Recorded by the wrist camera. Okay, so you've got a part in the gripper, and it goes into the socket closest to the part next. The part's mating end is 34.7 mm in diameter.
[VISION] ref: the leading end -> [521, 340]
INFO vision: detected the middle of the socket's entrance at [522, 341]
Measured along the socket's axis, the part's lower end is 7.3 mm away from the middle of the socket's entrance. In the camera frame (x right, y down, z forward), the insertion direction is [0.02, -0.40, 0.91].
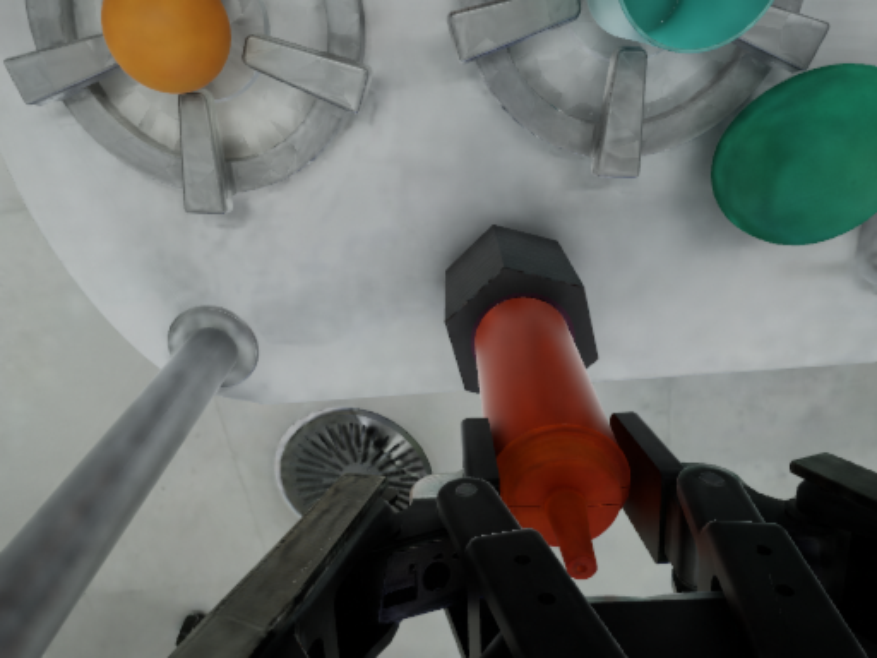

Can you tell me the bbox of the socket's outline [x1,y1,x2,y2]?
[474, 296, 570, 383]
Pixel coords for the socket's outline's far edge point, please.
[533, 381]
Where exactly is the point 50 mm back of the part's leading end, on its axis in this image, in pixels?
[540, 411]
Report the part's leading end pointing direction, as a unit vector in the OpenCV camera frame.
[0.01, -0.41, 0.91]
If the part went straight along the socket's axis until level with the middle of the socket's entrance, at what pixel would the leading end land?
[519, 332]
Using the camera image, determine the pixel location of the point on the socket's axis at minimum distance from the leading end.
[524, 349]
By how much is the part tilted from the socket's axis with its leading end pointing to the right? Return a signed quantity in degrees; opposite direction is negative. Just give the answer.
0
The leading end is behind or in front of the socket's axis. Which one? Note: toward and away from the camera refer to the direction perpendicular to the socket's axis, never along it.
in front
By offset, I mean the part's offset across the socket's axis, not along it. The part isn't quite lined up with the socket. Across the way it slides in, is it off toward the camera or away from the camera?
toward
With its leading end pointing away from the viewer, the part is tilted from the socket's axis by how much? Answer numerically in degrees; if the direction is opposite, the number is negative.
0
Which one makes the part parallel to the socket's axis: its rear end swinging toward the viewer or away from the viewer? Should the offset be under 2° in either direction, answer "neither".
neither
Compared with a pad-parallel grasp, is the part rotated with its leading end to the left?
no
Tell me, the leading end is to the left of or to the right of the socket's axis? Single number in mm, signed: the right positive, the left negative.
0
